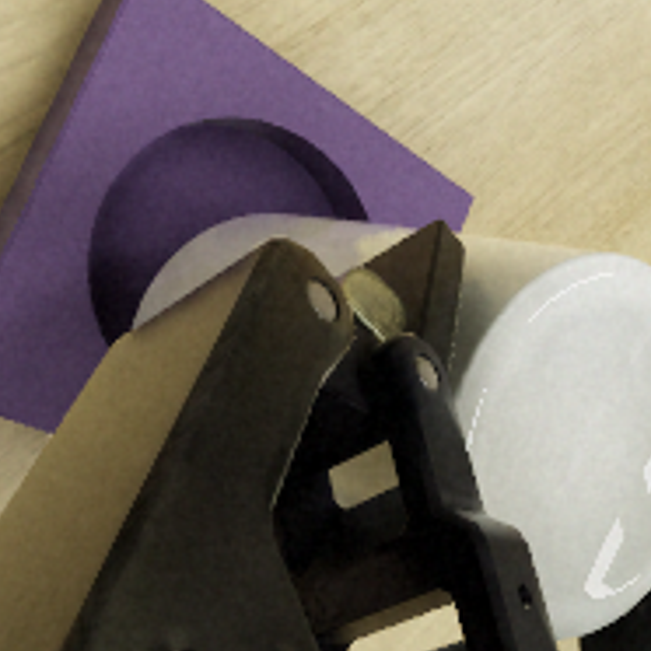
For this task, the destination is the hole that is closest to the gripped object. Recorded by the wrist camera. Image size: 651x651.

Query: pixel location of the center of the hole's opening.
(249, 276)

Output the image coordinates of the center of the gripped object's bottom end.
(277, 364)

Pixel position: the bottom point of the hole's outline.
(221, 424)

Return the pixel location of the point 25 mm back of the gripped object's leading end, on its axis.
(320, 376)

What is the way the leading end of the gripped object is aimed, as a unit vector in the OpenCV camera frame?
[-0.64, -0.16, 0.75]

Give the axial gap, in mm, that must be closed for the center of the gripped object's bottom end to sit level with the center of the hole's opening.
7.9 mm

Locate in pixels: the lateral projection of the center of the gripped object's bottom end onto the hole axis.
(260, 277)

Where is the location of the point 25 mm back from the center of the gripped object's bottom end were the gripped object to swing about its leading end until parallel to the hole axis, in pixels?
(319, 376)

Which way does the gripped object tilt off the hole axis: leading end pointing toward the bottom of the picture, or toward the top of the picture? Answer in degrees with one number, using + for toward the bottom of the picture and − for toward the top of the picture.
0

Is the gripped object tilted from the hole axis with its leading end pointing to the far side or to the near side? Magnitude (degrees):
0°

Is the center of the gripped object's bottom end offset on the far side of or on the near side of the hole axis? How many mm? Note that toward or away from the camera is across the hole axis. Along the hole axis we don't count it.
Far side, 9.9 mm

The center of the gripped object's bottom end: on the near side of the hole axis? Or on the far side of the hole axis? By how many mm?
Far side, 9.9 mm
